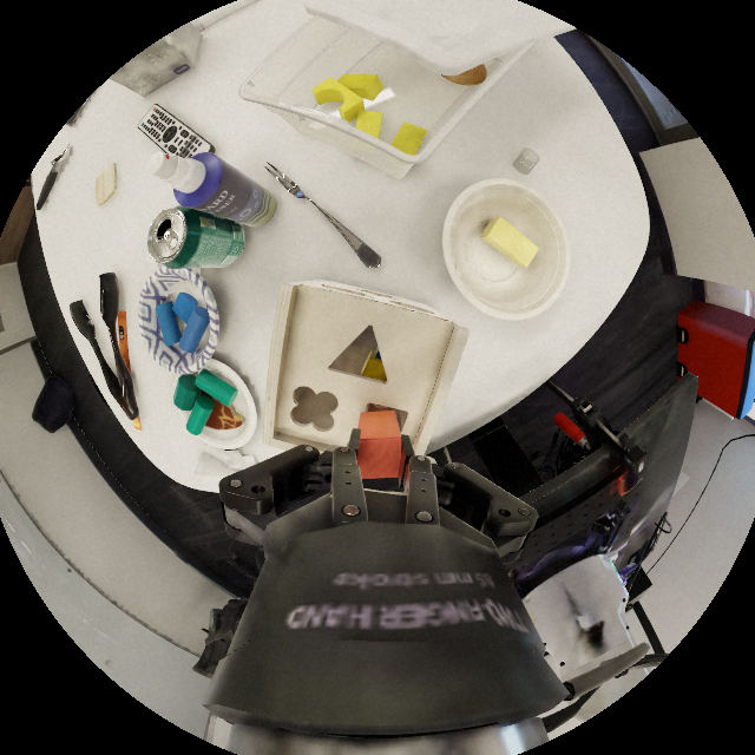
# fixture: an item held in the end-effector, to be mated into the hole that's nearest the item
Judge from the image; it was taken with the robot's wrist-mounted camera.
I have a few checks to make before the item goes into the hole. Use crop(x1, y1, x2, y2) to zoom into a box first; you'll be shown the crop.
crop(310, 360, 460, 510)
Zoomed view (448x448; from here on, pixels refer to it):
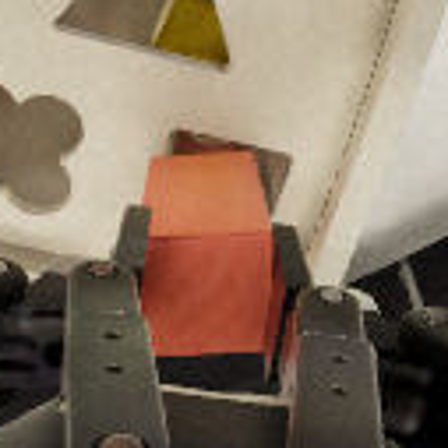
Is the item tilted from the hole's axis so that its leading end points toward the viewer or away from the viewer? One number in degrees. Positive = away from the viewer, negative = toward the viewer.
11.4
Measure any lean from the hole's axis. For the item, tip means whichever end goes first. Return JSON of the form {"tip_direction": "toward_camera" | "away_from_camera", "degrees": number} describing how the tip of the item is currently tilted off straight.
{"tip_direction": "away_from_camera", "degrees": 11.4}
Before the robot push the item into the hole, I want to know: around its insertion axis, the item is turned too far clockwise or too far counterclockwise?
Too far counterclockwise
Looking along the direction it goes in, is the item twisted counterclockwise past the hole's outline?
Yes.
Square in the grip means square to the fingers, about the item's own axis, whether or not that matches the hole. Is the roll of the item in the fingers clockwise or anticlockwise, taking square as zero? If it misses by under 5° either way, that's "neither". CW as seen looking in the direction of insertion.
anticlockwise
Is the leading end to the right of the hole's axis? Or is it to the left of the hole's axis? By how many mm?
left, 3.5 mm
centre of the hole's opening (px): [217, 194]
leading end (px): [204, 202]
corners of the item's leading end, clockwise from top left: [149, 156], [253, 149], [258, 246], [157, 253]
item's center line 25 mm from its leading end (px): [206, 236]
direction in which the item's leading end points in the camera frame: [-0.01, -0.16, 0.99]
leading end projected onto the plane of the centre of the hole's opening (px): [205, 195]
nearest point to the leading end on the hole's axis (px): [217, 202]
